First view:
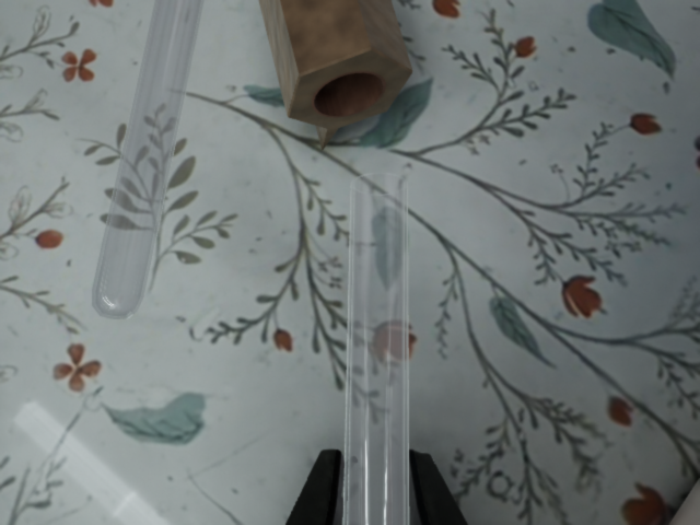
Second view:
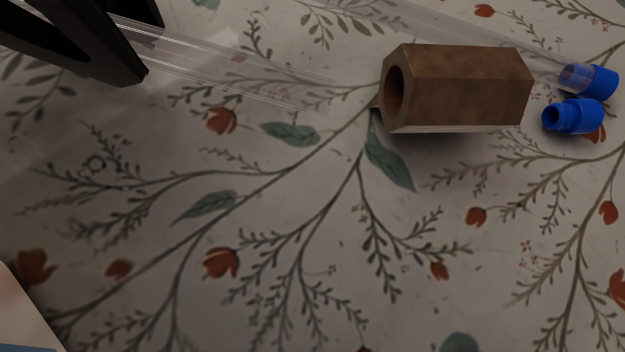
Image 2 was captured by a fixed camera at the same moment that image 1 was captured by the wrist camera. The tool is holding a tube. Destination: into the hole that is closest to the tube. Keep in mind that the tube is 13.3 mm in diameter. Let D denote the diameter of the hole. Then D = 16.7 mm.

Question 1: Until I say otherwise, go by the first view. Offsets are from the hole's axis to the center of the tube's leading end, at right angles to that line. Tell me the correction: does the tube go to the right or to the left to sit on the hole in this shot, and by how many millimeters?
To the left, 1 millimeter
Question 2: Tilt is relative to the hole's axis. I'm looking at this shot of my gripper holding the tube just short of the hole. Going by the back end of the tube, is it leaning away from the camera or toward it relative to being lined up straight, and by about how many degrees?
Toward the camera, 6°
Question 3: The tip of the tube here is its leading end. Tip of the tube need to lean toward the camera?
Yes
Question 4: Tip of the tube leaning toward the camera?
No
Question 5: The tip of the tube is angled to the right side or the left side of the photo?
It is angled to the right side.
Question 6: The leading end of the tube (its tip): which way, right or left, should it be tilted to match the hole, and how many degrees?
Left, 15°
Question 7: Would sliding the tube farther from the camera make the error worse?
Yes
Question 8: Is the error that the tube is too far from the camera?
Yes
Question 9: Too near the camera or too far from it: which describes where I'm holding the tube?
Too far from it.
